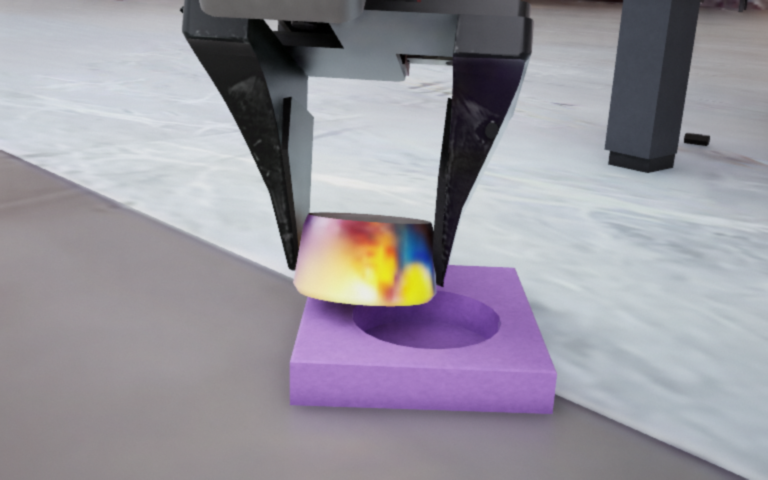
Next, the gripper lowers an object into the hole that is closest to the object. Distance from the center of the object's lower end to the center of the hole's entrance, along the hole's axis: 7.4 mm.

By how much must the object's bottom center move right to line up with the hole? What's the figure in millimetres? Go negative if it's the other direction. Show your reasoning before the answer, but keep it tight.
Bottom at [364, 294], hole at [426, 316]
Gap along the axis ≈ 7.4 mm
Pushed straight in, it lands at [363, 311]
Its miss has a component of 62.6 px left
Scale that way ≈ 2.55 px/mm
Offset = 62.6 / 2.55 = 24.5 mm
Final answer: 24.5

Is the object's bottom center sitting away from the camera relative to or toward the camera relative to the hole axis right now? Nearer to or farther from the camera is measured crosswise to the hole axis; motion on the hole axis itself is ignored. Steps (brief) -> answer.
Bottom at [364, 294], hole at [426, 316]
Gap along the axis ≈ 7.4 mm
Pushed straight in, it lands at [363, 311]
Its miss has a component of 2.0 px away from the camera
Scale that way ≈ 1.01 px/mm
Offset = 2.0 / 1.01 = 2.0 mm
Final answer: away

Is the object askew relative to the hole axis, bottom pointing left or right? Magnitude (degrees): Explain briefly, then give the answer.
Bottom at [364, 294]
30 mm back along its center line: [369, 217]
If it were straight, that would be at [367, 220]
The difference has a component of 2.0 px right
At about 2.6 px/mm, that's 2.0 / 2.6 = 0.8 mm
Its tail end leans asin(0.8 / 30) = 2° that way, so its bottom points left
Final answer: 2° left

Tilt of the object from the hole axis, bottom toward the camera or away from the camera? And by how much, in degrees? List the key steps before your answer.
If it were straight, the object would be seen about 68° from end-on
It's seen about 81° from end-on
Its tail end leans 81 - 68 = 13° away from the camera, so its bottom points toward the camera
Final answer: 13° toward

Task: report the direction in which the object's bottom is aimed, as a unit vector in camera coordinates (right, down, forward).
[-0.07, 0.99, 0.09]

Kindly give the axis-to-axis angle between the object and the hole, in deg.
13
